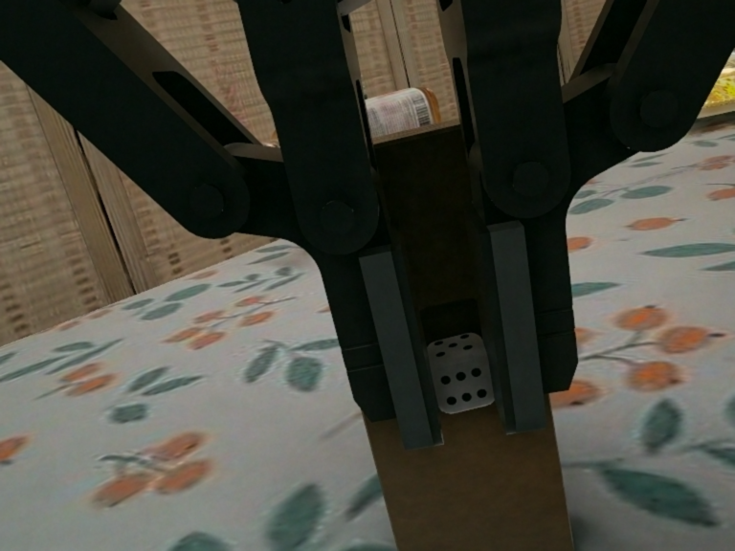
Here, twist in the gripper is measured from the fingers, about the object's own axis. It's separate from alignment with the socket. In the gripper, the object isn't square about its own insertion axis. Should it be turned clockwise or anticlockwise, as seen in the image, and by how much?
clockwise, 4.6°
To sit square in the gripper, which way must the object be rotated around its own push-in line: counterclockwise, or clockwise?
It must be rotated clockwise, by 4.6 degrees.
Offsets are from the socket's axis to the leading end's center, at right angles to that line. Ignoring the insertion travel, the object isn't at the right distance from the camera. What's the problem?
It's too far from the camera.
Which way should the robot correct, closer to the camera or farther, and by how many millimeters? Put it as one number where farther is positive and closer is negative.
-4.8 mm
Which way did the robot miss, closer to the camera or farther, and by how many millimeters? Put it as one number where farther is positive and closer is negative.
+4.8 mm
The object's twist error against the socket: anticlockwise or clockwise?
The twist error is anticlockwise.
